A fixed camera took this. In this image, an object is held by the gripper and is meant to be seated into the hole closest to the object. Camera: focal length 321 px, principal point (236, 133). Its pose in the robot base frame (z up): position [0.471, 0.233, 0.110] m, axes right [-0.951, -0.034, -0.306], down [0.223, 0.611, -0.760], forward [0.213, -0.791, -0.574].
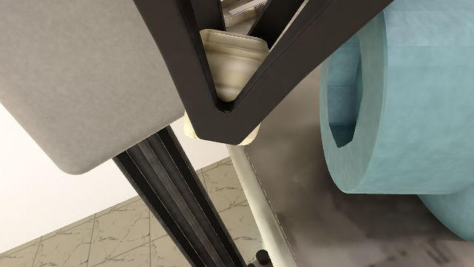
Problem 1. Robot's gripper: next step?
Swing the object's back end 9° down in the image and 6° away from the camera, pivoting on its leading end. Move the object 2.5 mm up in the image and 4.1 mm toward the camera. Then guide it straight in.
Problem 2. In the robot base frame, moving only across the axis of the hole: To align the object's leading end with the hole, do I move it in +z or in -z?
+z
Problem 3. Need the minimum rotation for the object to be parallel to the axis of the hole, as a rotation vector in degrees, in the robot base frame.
[0, 11, 0]
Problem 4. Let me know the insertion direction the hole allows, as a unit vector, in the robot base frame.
[-0.96, 0.00, -0.29]
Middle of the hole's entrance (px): (341, 87)
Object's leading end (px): (260, 95)
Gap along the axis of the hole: 28.3 mm
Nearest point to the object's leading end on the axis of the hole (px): (260, 87)
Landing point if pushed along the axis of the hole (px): (338, 94)
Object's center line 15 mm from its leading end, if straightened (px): (219, 95)
